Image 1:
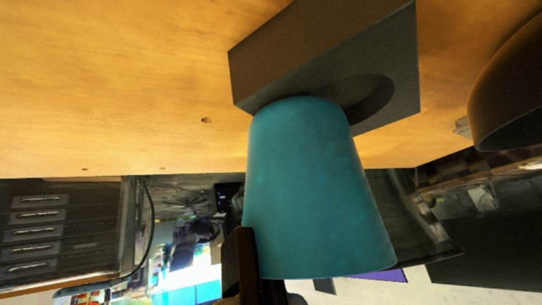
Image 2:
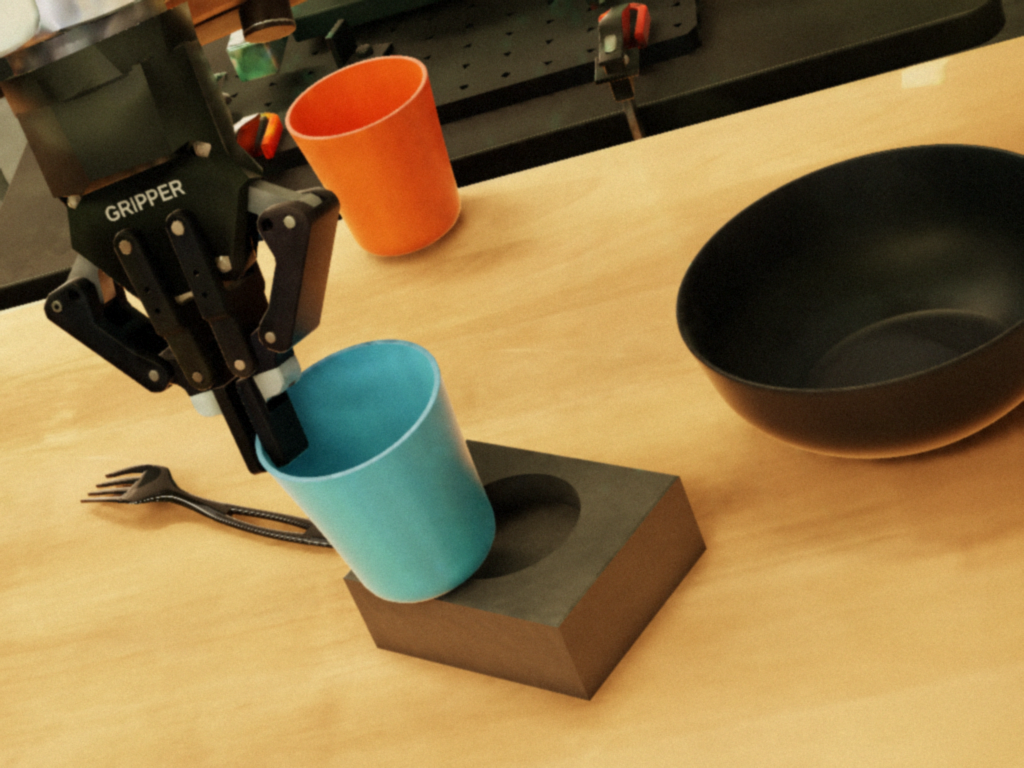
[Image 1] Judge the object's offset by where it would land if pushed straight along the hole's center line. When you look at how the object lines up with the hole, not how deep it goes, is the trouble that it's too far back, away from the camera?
No
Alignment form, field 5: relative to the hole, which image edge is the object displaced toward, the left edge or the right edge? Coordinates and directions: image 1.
Left edge
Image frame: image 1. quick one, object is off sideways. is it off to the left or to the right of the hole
to the left
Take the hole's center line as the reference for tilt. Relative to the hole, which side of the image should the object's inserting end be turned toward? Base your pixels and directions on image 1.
Left
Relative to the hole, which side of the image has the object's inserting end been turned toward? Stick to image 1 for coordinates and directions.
Right
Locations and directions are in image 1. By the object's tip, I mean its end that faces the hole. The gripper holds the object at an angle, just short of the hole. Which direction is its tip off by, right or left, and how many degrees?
Right, 5 degrees
